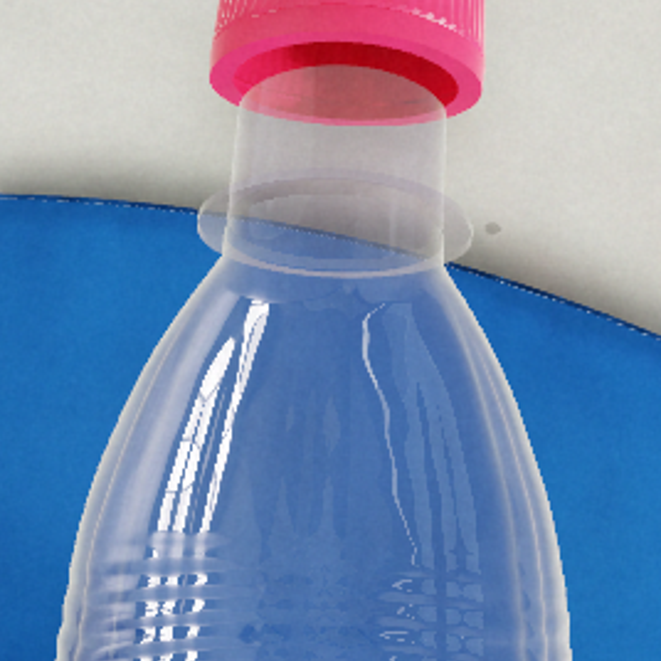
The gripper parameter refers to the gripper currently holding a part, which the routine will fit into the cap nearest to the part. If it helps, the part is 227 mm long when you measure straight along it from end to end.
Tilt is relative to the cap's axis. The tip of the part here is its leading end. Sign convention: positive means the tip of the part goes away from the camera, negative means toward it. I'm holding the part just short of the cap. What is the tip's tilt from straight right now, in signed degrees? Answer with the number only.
11
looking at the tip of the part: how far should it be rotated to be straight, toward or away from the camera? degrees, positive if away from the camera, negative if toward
-11°
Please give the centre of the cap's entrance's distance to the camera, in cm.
10.4 cm
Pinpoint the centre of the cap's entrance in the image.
(345, 85)
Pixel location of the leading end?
(342, 117)
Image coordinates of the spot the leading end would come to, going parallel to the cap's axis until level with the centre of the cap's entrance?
(343, 98)
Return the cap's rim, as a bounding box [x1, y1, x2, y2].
[232, 41, 458, 120]
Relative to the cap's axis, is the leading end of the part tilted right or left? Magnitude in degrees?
0°
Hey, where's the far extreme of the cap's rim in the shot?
(342, 119)
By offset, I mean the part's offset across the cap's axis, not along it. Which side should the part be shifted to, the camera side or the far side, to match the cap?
The camera side, 4.8 mm.
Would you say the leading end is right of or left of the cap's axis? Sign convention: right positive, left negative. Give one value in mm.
0.0
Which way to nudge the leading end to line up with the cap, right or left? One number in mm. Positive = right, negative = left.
0.0
